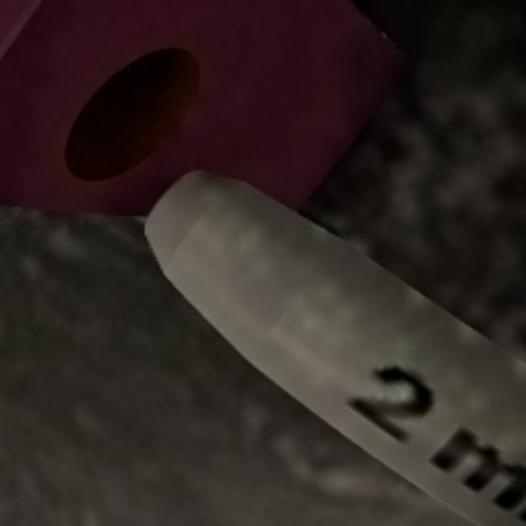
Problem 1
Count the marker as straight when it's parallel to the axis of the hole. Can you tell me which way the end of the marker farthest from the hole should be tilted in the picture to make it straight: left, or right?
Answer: Left
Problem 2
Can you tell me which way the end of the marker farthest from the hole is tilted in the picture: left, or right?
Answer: Right
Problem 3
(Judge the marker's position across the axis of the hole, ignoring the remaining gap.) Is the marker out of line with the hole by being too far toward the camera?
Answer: No
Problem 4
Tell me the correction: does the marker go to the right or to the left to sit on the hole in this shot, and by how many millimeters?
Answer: To the right, 4.3 millimeters
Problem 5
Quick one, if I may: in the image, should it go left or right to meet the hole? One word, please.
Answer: right
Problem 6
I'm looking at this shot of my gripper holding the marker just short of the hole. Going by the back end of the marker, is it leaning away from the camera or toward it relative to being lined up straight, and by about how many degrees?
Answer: Away from the camera, 7.2°
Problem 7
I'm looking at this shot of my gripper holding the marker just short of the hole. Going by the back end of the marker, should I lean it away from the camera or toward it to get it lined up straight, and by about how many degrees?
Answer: Toward the camera, 7.2°
